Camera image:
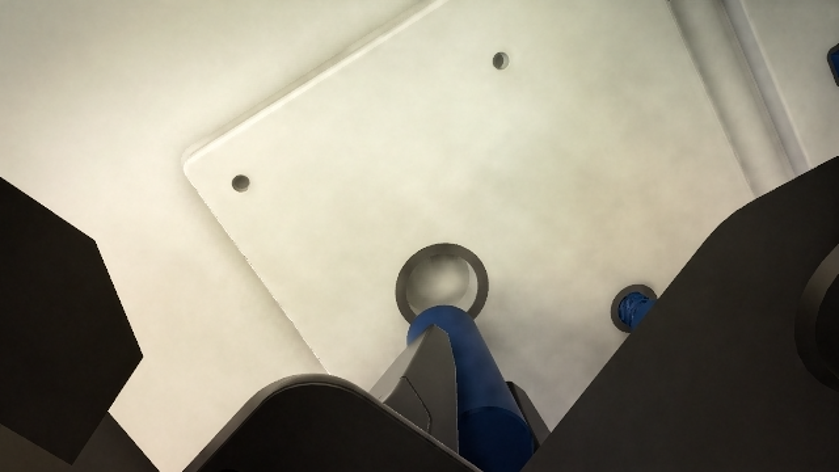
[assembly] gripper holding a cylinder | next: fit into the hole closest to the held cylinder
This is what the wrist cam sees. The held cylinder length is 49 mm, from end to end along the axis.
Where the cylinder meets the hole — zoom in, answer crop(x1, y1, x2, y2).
crop(210, 100, 560, 450)
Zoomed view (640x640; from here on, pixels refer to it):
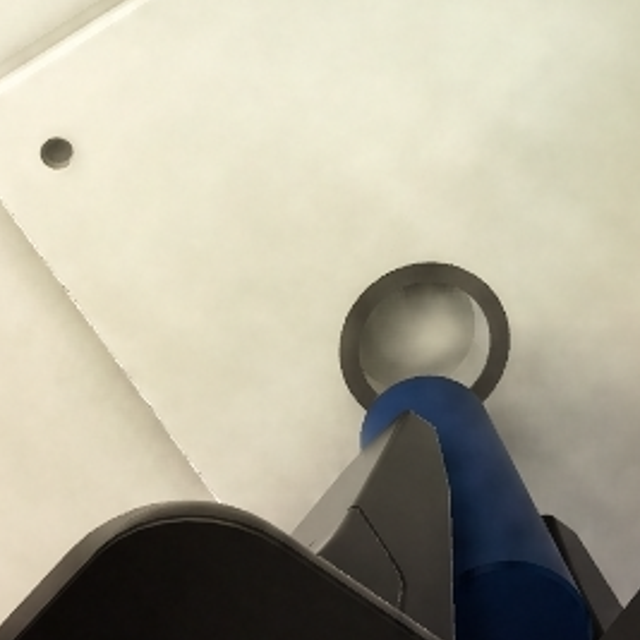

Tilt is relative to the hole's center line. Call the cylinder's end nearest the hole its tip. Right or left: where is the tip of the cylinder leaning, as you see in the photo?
right

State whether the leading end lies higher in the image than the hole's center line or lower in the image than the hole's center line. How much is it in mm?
Lower, 10 mm

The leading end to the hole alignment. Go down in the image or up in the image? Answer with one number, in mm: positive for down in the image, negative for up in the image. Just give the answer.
-10
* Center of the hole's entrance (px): [425, 346]
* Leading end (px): [425, 436]
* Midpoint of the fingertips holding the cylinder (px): [445, 493]
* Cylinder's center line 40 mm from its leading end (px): [485, 596]
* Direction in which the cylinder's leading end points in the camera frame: [-0.11, -0.25, 0.96]
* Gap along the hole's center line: 6 mm
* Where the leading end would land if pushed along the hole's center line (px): [415, 418]
